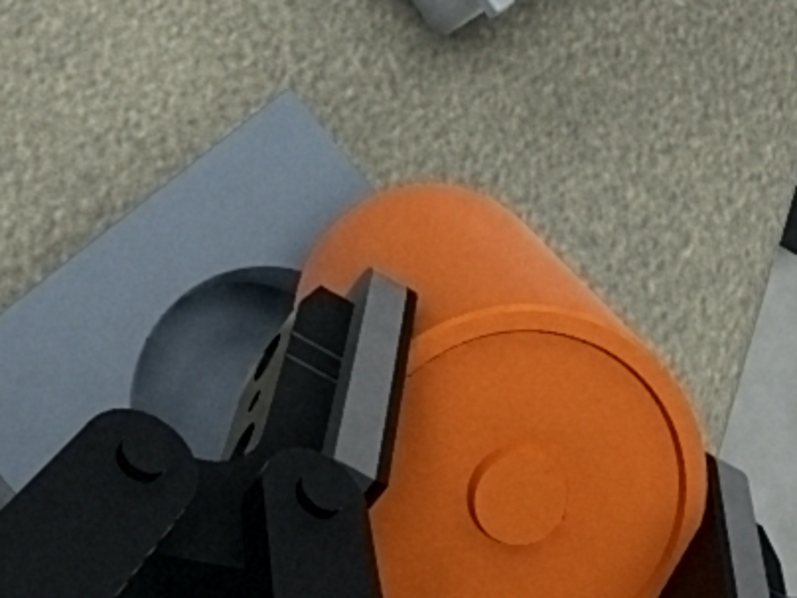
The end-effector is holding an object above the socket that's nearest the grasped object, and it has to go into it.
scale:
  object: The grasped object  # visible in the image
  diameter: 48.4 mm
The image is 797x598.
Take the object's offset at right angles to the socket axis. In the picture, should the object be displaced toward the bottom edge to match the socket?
Yes

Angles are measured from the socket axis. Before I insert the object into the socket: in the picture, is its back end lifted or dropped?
Dropped

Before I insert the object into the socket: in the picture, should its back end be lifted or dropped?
Lifted

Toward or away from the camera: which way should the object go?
Toward the camera

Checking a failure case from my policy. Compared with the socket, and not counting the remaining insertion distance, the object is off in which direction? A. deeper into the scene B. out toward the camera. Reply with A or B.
A

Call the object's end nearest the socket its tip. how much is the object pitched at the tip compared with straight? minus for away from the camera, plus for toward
-19°
